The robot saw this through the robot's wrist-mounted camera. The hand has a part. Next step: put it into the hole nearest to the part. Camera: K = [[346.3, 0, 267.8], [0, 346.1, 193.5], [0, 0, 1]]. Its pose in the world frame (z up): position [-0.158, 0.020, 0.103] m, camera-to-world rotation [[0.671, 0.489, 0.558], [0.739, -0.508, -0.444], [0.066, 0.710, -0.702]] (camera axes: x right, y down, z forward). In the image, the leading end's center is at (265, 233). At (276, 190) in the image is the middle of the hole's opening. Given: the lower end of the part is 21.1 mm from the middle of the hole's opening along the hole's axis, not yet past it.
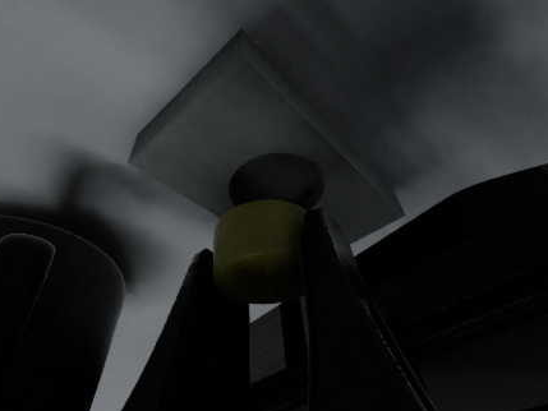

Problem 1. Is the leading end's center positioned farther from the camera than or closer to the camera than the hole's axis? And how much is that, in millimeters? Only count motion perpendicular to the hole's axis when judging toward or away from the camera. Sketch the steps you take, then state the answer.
Leading end at (265, 233), hole at (276, 190)
Gap along the axis ≈ 21.1 mm
Pushed straight in, it lands at (261, 185)
Its miss has a component of 6.3 px closer to the camera
Scale that way ≈ 2.02 px/mm
Offset = 6.3 / 2.02 = 3.1 mm
=> Closer, 3.1 mm
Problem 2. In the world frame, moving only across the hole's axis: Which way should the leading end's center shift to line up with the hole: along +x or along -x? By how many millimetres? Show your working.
Move right ≈ 5.2 mm, along [0.62, 0.79, 0.00]
Move farther from the camera ≈ 3.1 mm, along [0.79, -0.62, 0.00]
x: 5.2 × 0.62 + 3.1 × 0.79 = 5.7 mm
=> +x, 5.7 mm
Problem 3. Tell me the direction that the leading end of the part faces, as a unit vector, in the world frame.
[-0.01, 0.02, -1.00]
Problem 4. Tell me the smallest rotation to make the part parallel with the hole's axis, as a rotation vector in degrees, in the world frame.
[-1, -1, 0]
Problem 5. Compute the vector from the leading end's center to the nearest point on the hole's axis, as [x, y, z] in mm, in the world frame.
[5.6, 2.2, 0.0]
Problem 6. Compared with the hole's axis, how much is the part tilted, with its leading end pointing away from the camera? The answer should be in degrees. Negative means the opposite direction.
-1
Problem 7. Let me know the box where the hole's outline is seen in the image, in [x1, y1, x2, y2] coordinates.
[228, 152, 324, 221]
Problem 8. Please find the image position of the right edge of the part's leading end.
(315, 228)
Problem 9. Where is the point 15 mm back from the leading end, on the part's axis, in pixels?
(268, 276)
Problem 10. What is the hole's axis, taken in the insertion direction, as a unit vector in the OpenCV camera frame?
[-0.07, -0.71, 0.70]
